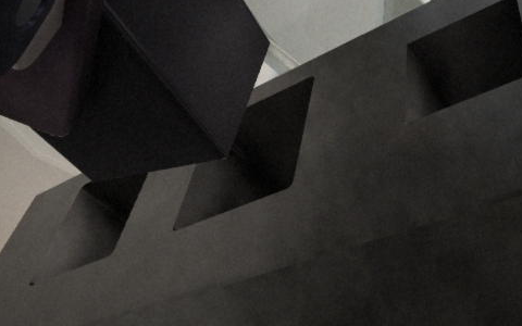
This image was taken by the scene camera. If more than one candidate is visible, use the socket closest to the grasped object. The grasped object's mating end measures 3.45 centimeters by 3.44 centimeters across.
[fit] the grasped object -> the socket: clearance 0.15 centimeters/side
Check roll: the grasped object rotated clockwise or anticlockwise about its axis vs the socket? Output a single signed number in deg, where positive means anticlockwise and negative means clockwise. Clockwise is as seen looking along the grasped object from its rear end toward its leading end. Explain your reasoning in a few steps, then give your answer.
Across its leading end, its midline runs from [126, 125] to [253, 96]
Matched to the socket, that would run from [124, 129] to [255, 91]
So it's rolled about 4° clockwise
Final answer: -4
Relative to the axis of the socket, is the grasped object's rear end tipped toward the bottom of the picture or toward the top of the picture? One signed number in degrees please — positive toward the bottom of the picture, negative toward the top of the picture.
-7
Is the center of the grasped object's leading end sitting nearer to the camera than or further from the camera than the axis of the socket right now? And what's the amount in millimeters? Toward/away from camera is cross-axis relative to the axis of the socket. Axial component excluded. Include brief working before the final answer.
Leading end at [186, 111], socket at [245, 150]
Gap along the axis ≈ 23.0 mm
Pushed straight in, it lands at [256, 173]
Its miss has a component of 23.4 px nearer to the camera
Scale that way ≈ 2.02 px/mm
Offset = 23.4 / 2.02 = 11.6 mm
Final answer: nearer, 11.6 mm
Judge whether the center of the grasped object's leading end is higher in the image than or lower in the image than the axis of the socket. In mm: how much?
lower, 2.4 mm
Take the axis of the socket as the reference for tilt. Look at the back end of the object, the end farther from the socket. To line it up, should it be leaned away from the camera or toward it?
Away
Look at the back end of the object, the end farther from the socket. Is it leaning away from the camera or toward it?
Toward it
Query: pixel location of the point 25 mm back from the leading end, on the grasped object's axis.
[110, 20]
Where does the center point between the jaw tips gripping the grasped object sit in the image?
[73, 21]
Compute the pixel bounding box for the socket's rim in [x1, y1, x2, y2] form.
[170, 74, 315, 232]
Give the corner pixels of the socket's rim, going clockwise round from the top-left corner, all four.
[211, 124], [315, 74], [292, 186], [170, 232]
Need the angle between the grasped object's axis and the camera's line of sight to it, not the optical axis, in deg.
61 deg
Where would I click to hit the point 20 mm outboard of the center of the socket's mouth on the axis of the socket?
[189, 99]
